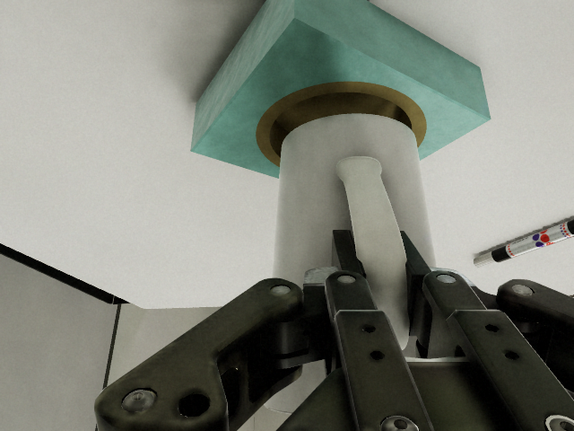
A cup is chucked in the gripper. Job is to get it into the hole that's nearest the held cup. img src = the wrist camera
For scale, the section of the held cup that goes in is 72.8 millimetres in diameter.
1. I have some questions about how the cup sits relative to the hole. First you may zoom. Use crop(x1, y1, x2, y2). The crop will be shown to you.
crop(190, 0, 500, 310)
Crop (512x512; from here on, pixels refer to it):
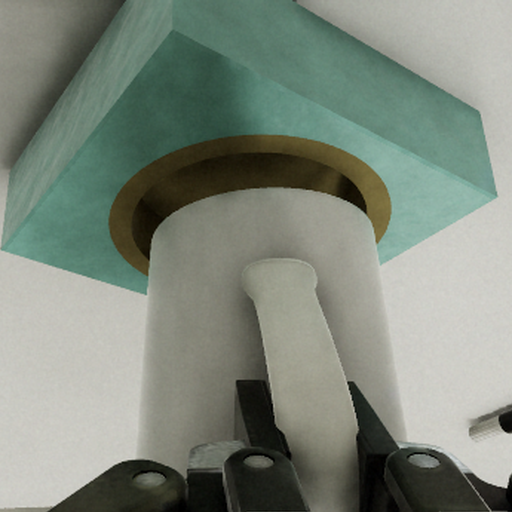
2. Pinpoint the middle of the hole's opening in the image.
(247, 229)
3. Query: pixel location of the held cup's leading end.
(260, 241)
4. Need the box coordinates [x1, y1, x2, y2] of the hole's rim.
[131, 152, 367, 287]
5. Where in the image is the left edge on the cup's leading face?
(152, 247)
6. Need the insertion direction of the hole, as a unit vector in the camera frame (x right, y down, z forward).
[0.01, -0.91, 0.41]
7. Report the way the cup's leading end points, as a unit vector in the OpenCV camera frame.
[0.00, -0.96, 0.29]
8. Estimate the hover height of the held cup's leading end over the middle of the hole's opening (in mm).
8.8
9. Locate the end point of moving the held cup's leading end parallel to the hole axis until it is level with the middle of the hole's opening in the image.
(259, 218)
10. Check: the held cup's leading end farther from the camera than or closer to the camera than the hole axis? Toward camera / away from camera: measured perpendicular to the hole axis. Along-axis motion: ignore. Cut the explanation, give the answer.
Closer
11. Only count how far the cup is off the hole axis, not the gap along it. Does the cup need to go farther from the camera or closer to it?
Farther from the camera, by 5.7 mm.
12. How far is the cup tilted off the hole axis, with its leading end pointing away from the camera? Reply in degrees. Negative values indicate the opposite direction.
-7.5
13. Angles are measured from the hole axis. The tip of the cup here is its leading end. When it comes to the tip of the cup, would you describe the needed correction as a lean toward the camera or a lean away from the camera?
Away
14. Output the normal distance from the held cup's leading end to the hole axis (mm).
7.0
